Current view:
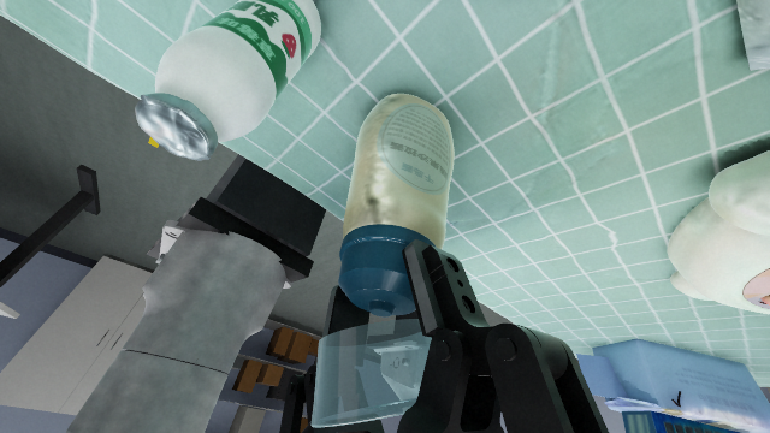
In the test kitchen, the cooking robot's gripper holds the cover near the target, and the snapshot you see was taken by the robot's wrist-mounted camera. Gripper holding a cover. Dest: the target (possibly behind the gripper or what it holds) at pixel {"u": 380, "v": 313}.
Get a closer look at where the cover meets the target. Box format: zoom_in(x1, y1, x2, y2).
zoom_in(280, 233, 480, 433)
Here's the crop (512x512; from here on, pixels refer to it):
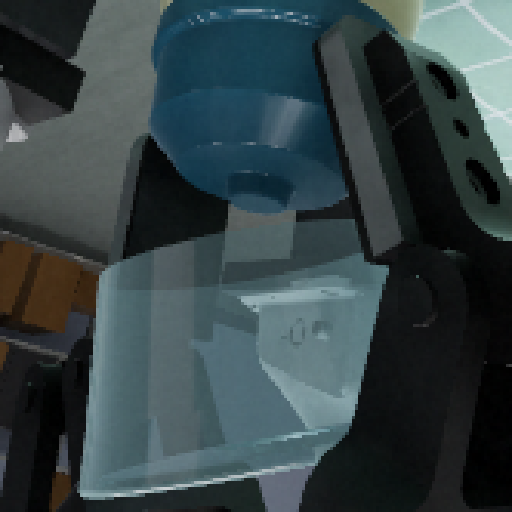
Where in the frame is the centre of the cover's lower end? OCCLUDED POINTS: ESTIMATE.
[249, 258]
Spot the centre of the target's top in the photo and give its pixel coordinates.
[256, 205]
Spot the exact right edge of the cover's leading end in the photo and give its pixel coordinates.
[393, 235]
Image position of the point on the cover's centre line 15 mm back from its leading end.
[264, 364]
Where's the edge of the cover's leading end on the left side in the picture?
[98, 282]
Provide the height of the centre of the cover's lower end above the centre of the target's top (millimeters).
8.7
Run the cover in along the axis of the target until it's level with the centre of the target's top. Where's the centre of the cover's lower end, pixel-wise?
[258, 205]
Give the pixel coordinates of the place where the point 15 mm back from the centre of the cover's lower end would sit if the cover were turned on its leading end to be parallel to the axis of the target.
[232, 363]
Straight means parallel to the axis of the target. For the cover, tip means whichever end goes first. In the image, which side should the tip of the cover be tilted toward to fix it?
Right
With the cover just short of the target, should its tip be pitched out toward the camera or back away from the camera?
Back away from the camera
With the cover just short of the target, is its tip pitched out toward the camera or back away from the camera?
Out toward the camera
